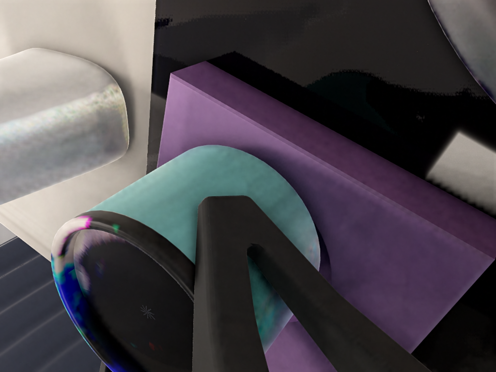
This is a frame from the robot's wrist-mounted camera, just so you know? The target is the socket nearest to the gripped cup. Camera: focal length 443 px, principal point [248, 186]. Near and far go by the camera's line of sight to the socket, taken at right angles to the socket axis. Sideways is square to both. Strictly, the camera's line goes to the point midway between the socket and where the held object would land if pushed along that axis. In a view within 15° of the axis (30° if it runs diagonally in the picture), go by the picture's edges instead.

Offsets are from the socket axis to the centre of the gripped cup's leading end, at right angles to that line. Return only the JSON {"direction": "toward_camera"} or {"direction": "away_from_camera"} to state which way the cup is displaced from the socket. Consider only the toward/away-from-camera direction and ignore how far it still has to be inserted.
{"direction": "toward_camera"}
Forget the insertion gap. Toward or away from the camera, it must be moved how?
Away from the camera
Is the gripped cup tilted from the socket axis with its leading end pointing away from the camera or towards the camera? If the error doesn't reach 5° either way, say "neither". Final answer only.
neither
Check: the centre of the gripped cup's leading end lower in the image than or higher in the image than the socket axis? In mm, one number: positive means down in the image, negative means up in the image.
-8.0
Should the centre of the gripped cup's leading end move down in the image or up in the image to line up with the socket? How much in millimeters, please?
down, 8.0 mm
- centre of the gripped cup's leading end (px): [237, 228]
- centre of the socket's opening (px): [248, 249]
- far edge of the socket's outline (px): [209, 283]
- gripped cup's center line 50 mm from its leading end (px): [133, 325]
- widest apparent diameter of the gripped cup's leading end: 183 px
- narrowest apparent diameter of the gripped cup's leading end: 124 px
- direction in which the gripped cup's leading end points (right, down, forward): [0.52, -0.43, 0.73]
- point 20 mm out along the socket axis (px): [215, 280]
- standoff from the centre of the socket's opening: 6.1 mm
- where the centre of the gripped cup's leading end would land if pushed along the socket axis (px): [247, 219]
